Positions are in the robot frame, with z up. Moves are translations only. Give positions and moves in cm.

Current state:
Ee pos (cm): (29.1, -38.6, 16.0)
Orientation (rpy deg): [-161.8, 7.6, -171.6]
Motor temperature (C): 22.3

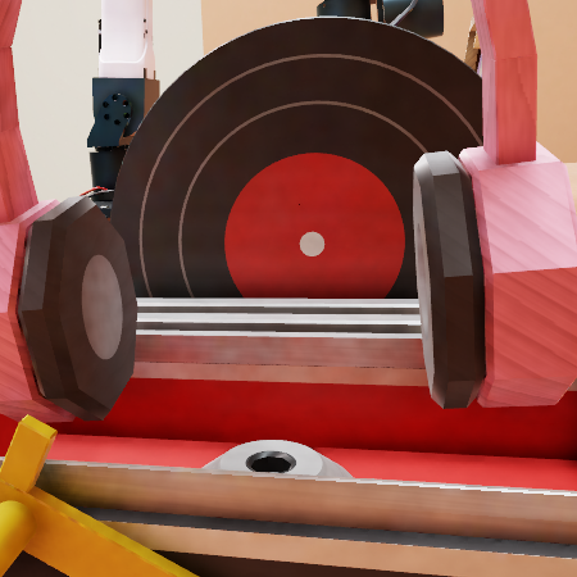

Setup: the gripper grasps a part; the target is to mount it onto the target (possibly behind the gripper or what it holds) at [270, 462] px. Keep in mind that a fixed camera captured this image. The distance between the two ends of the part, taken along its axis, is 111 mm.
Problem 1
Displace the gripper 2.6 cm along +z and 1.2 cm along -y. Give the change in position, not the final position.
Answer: (0.0, -1.2, 2.6)

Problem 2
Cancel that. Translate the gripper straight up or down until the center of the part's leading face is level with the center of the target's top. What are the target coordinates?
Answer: (29.1, -38.6, 14.4)

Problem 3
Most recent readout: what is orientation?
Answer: [-161.8, 7.6, -171.6]
